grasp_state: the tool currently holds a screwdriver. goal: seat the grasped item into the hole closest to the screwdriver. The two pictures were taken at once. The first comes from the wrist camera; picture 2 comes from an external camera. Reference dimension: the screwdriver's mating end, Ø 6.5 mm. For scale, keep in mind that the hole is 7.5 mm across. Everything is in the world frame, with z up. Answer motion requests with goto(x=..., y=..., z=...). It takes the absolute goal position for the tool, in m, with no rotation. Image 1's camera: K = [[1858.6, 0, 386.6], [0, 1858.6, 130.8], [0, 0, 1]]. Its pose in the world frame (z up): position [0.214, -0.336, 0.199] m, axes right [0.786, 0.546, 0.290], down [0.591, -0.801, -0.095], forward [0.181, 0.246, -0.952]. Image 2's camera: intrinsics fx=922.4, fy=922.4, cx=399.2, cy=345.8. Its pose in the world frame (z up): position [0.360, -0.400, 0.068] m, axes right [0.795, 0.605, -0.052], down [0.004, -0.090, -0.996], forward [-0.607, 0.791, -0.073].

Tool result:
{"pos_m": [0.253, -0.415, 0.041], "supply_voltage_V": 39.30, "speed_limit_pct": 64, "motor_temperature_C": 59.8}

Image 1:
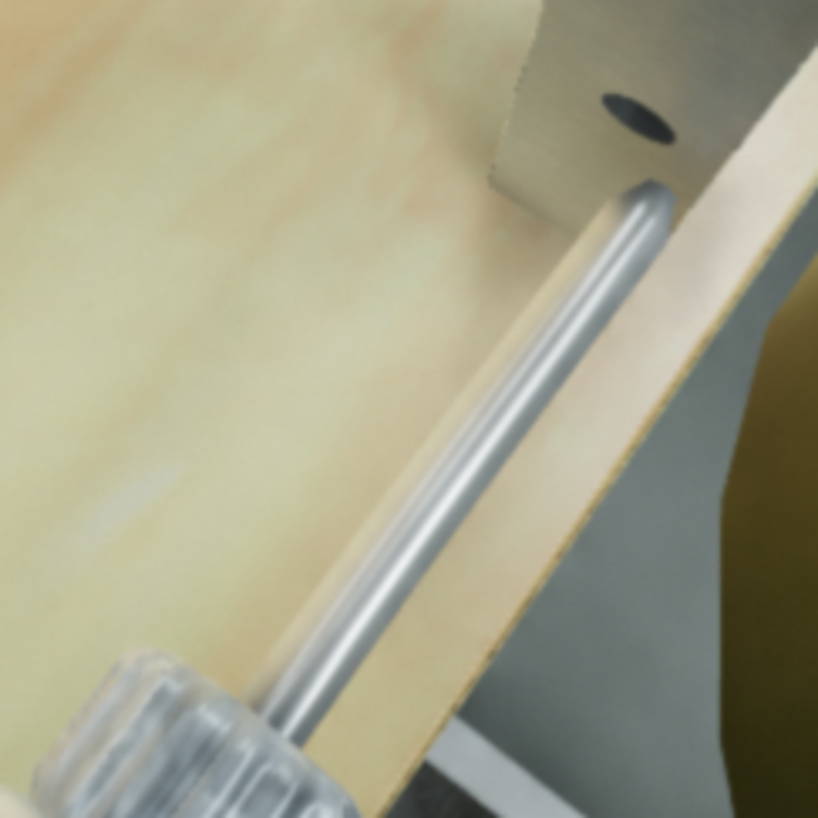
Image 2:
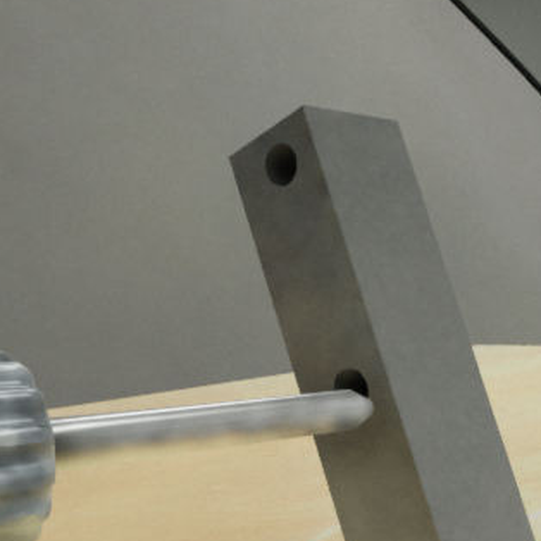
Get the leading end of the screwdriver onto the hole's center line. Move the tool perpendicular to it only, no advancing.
goto(x=0.247, y=-0.415, z=0.043)
